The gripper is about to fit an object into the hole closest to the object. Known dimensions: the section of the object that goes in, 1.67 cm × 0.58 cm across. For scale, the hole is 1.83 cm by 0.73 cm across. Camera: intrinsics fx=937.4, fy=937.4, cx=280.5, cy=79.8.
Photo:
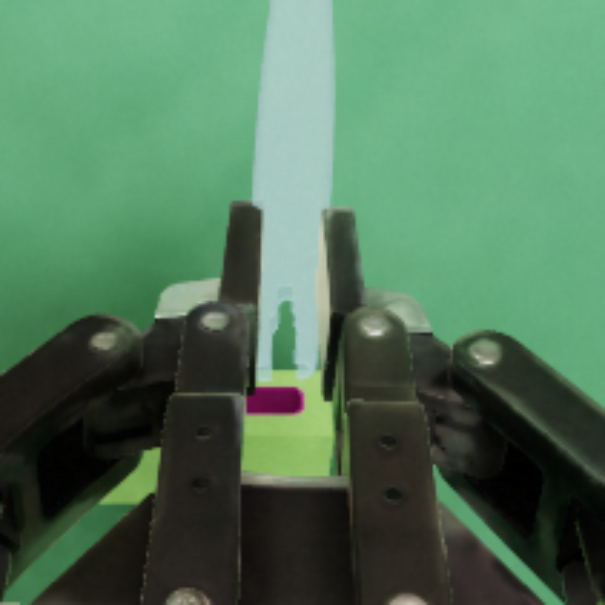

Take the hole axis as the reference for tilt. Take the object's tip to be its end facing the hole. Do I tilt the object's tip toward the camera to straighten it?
No.
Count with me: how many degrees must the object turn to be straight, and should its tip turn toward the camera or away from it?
9 degrees, away from the camera.
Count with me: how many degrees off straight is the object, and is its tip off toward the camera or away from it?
9 degrees, toward the camera.
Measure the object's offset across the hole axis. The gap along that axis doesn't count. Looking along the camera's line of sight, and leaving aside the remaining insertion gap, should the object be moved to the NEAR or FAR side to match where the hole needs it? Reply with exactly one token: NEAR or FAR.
NEAR
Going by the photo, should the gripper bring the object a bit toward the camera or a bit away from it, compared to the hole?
A bit toward the camera, 1.7 mm.
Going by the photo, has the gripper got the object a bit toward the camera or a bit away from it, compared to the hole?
A bit away from the camera, 1.7 mm.
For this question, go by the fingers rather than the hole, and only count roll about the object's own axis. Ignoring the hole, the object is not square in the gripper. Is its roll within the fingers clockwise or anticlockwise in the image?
Anticlockwise
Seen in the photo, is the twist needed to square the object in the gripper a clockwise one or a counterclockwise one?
It's a clockwise twist.
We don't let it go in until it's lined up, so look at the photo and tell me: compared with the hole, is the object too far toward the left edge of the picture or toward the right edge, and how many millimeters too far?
Toward the right edge, 4.0 mm
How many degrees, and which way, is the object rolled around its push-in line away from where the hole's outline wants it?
5° counterclockwise.
